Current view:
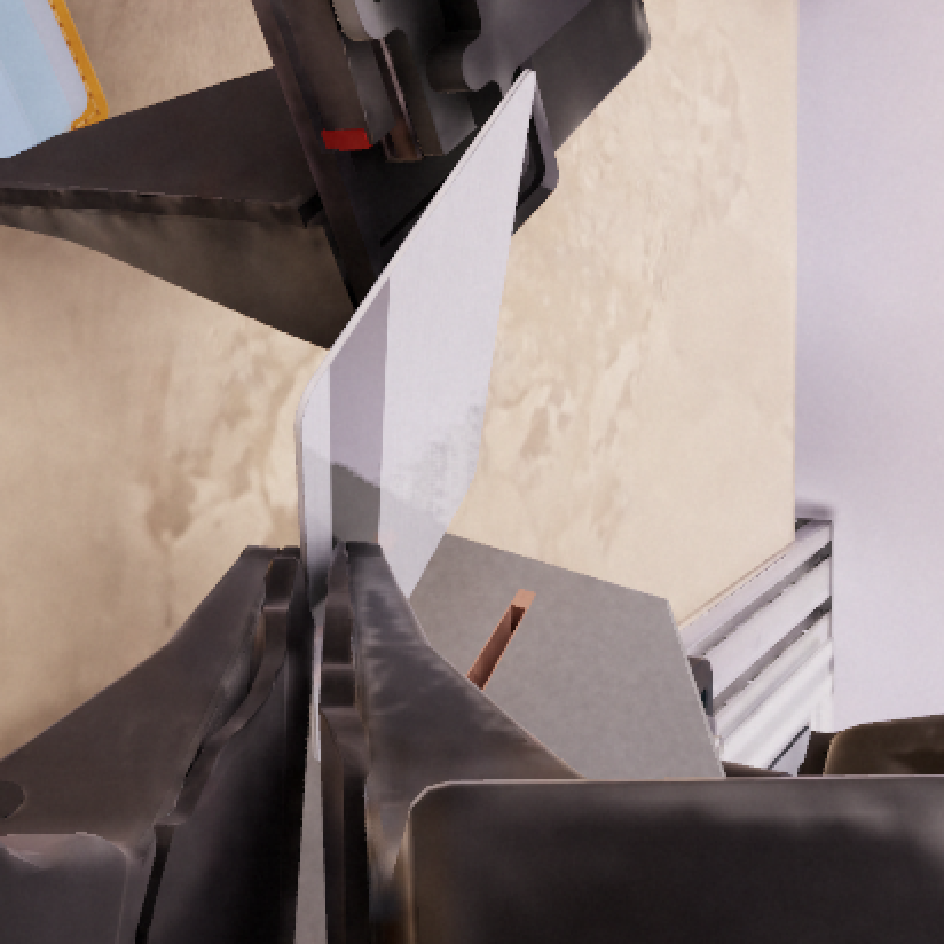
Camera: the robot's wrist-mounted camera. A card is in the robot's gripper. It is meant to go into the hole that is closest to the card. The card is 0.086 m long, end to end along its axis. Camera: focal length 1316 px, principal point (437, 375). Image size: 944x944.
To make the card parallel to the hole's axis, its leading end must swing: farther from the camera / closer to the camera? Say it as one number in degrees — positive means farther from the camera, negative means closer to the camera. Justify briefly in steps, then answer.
If it were straight, the card would be seen about 43° from end-on
It's seen about 27° from end-on
Its rear end leans 43 - 27 = 16° closer to the camera, so its leading end points farther from the camera
=> -16

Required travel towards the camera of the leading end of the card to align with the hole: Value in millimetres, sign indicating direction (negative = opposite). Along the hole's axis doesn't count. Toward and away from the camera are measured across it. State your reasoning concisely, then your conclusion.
Leading end at (400, 610), hole at (448, 727)
Gap along the axis ≈ 20.2 mm
Pushed straight in, it lands at (404, 697)
Its miss has a component of 32.0 px farther from the camera
Scale that way ≈ 5.06 px/mm
Offset = 32.0 / 5.06 = 6.3 mm
=> 6.3

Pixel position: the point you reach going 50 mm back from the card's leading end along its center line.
(414, 419)

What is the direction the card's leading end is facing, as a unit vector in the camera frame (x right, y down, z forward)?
[-0.06, 0.60, 0.79]

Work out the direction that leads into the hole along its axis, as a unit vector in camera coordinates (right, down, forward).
[0.02, 0.80, 0.60]
